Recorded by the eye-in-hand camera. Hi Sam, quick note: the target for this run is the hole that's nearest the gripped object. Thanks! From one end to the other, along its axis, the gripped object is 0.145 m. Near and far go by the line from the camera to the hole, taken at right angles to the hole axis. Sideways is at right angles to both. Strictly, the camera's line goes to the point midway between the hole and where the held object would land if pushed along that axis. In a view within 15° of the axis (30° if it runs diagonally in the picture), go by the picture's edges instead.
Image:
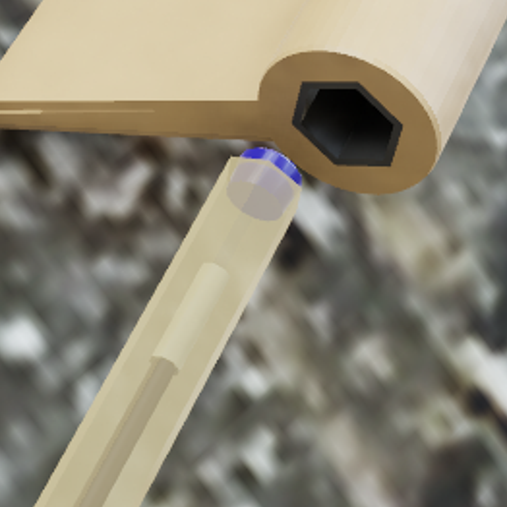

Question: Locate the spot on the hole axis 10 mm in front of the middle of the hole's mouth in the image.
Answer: (306, 201)
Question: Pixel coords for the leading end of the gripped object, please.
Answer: (273, 166)
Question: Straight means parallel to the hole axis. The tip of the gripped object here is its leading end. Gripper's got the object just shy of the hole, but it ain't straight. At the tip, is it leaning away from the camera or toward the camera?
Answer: Toward
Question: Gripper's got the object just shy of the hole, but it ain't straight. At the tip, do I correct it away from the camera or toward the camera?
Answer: Away
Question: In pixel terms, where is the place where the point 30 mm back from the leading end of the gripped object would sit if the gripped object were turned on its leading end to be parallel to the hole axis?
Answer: (132, 421)
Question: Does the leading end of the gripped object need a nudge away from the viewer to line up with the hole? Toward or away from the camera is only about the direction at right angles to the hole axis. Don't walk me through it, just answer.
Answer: No
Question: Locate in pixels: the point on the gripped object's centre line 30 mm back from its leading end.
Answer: (121, 444)
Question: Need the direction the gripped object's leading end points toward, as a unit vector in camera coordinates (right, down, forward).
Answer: [0.37, -0.76, 0.53]
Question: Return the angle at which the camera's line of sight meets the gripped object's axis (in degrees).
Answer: 58°
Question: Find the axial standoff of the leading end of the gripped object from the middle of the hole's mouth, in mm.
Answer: 7 mm
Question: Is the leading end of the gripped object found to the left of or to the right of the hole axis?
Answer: Left
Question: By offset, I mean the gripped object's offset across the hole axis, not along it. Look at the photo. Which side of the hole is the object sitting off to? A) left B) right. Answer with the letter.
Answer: A
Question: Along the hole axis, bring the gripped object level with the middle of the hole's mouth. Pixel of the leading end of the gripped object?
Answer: (301, 115)
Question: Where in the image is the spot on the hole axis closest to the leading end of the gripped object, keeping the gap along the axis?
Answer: (319, 176)
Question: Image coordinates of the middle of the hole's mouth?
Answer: (346, 124)
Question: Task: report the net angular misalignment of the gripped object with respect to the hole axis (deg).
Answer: 8°
